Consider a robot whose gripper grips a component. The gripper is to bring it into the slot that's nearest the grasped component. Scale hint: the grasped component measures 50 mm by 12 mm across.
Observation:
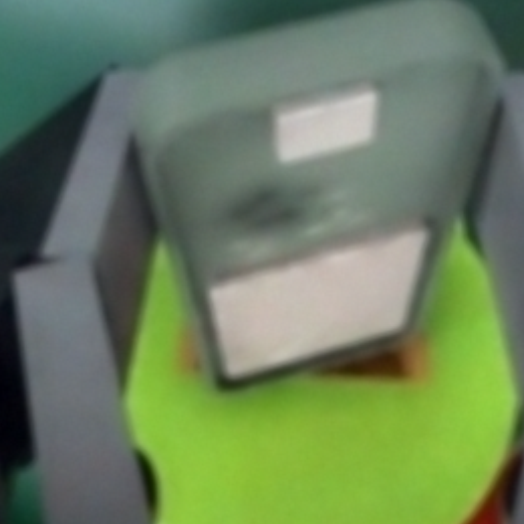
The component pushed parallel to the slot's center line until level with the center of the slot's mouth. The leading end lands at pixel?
(308, 353)

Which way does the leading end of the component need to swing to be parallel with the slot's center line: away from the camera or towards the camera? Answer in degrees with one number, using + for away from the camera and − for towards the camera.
0

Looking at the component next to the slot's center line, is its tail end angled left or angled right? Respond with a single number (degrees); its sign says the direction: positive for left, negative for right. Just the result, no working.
0

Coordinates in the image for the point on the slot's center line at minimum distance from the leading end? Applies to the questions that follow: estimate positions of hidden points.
(304, 340)

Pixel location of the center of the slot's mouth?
(304, 346)

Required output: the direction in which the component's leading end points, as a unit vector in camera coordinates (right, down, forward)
[0.02, 0.60, 0.80]

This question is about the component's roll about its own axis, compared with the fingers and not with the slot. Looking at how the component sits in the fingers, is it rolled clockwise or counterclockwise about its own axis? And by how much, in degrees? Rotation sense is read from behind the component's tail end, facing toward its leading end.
17° counterclockwise

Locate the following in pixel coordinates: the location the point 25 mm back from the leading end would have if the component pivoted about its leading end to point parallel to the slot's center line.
(310, 307)

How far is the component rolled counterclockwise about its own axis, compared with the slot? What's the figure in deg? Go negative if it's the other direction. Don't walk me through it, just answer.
18

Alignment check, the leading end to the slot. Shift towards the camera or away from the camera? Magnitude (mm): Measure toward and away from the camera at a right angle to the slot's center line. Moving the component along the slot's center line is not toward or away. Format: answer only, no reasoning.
2 mm away

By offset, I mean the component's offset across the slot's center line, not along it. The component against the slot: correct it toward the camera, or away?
away

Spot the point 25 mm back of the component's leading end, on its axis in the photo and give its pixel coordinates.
(310, 307)

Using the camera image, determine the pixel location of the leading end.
(309, 347)

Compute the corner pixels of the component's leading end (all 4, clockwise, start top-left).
(217, 348), (384, 300), (401, 345), (228, 396)

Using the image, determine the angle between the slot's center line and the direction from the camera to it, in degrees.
18

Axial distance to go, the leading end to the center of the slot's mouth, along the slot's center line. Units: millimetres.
5 mm
